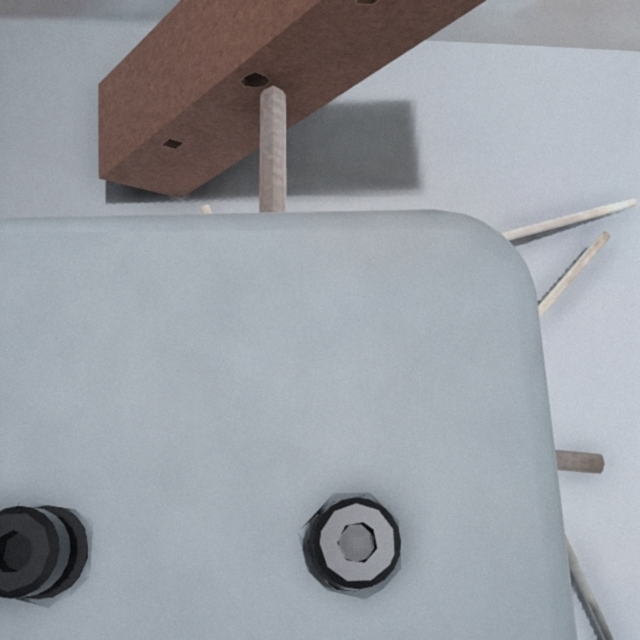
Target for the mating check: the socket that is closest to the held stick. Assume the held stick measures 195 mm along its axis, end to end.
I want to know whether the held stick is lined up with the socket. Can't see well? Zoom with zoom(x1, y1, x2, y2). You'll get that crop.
zoom(200, 60, 360, 220)
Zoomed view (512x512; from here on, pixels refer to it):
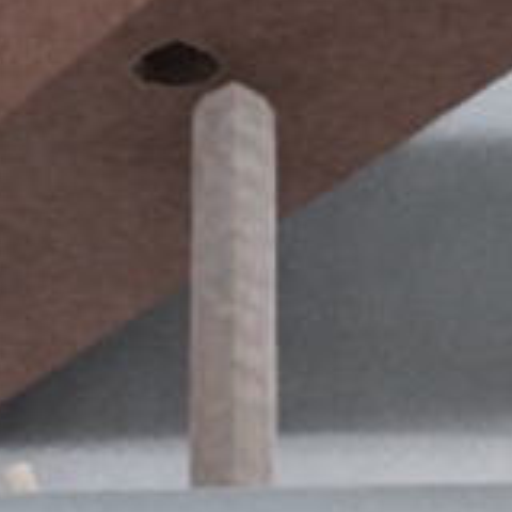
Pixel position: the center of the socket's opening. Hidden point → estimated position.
(176, 67)
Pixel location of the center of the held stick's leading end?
(233, 111)
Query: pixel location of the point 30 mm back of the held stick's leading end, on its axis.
(233, 407)
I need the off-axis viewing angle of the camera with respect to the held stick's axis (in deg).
52°
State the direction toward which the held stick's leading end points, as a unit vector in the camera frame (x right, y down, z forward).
[-0.02, -0.93, 0.36]
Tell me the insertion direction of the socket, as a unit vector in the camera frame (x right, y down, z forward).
[-0.07, -0.97, 0.23]
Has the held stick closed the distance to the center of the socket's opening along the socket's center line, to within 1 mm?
No
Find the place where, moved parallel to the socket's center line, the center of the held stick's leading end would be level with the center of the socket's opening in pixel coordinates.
(231, 74)
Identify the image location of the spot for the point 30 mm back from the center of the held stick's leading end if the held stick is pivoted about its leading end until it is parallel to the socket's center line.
(253, 428)
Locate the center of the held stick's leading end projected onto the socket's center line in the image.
(178, 105)
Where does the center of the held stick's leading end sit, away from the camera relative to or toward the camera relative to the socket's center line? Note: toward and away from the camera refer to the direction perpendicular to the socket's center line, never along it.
Away
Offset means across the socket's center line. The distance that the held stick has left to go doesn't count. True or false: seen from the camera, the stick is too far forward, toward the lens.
False
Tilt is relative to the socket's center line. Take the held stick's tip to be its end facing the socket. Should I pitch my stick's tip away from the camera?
No.
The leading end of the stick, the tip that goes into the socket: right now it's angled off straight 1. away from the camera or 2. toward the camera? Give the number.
1
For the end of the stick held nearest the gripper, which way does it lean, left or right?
left
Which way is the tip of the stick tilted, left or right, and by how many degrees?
Right, 3 degrees
